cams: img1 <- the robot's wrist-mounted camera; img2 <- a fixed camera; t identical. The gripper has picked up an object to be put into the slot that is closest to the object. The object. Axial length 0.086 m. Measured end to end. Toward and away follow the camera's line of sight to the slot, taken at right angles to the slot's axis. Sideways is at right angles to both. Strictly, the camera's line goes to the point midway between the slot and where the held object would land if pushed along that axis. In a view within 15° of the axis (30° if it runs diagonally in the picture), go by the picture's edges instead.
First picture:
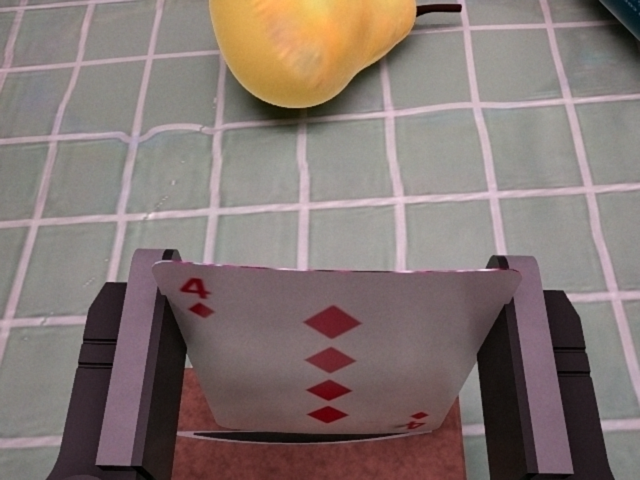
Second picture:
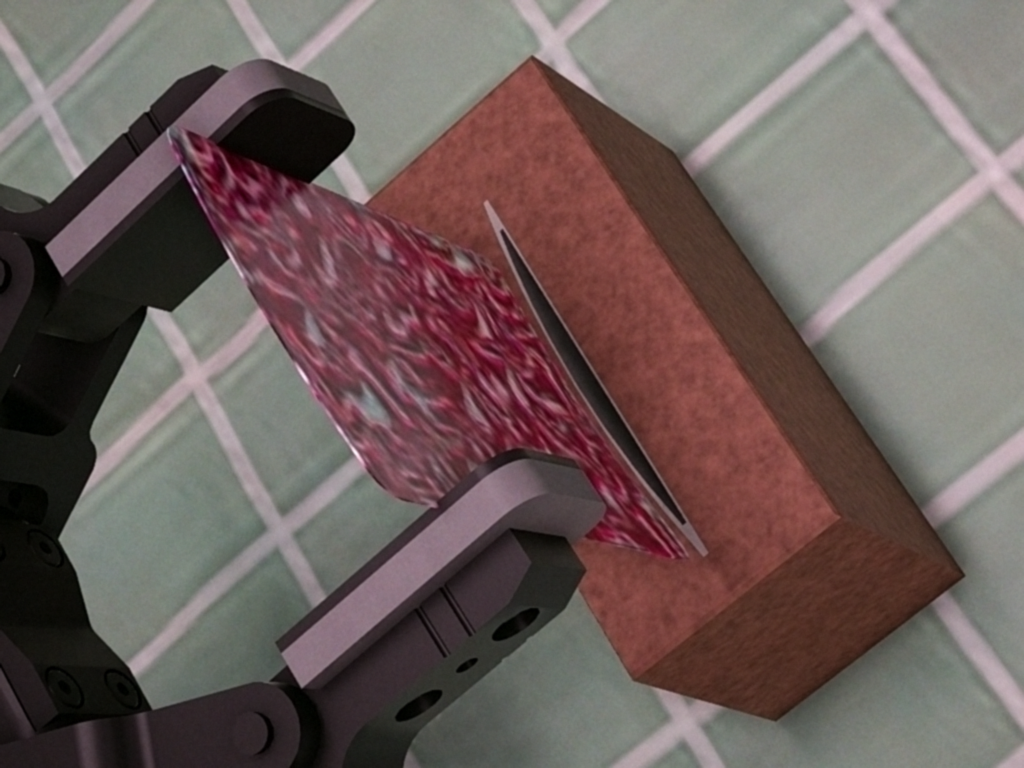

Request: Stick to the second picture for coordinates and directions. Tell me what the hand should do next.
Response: Swing the object's back end 3.0° toward the top of the picture and 5.3° to the far side, pivoting on its leading end. Shift the object 0.0041 m toward the top of the picture and 0.0071 m to the far side. Then push it straight in.
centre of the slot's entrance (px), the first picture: (299, 437)
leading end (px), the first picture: (328, 431)
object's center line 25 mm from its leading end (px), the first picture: (329, 399)
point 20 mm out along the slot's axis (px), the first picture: (289, 414)
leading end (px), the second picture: (587, 409)
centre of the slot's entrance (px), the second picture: (583, 376)
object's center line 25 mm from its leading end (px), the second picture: (508, 383)
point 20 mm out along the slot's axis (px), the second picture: (515, 343)
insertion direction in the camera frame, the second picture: [0.50, 0.23, 0.83]
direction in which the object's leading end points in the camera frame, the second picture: [0.45, 0.15, 0.88]
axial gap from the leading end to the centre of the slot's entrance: 0.0063 m
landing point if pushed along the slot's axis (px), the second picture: (608, 419)
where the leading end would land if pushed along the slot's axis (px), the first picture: (330, 437)
